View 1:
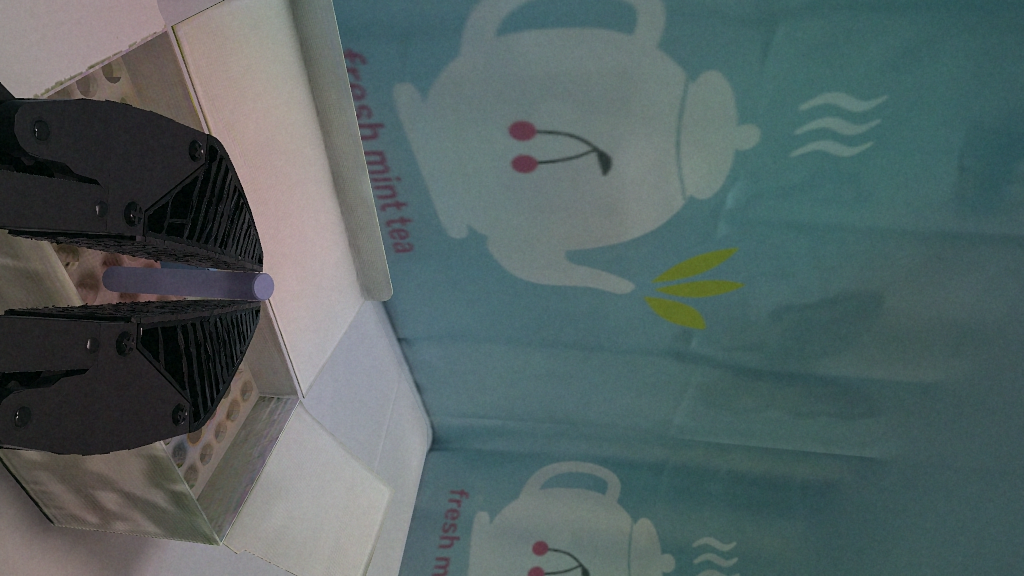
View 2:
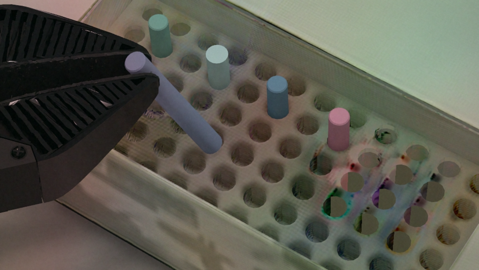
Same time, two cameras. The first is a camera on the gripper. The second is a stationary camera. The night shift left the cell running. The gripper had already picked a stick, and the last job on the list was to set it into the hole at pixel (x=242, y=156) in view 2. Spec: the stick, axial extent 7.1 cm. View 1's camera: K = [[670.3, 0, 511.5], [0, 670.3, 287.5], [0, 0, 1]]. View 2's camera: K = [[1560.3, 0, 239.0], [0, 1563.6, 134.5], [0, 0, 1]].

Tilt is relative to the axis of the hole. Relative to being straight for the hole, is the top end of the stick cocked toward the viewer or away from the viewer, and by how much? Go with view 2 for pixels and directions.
Toward the viewer, 5°

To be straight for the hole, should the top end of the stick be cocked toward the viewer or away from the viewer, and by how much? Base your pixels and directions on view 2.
Away from the viewer, 5°

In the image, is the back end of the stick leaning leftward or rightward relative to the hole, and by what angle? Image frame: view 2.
Leftward, 19°

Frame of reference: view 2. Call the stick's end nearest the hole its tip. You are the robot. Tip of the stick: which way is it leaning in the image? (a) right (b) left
a

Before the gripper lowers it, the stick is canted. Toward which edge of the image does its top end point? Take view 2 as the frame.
Left

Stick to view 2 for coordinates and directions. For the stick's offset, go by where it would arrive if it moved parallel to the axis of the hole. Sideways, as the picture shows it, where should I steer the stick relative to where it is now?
Further right

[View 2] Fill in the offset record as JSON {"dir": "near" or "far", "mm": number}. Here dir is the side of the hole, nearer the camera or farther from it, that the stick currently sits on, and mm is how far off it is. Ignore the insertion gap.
{"dir": "far", "mm": 5.3}
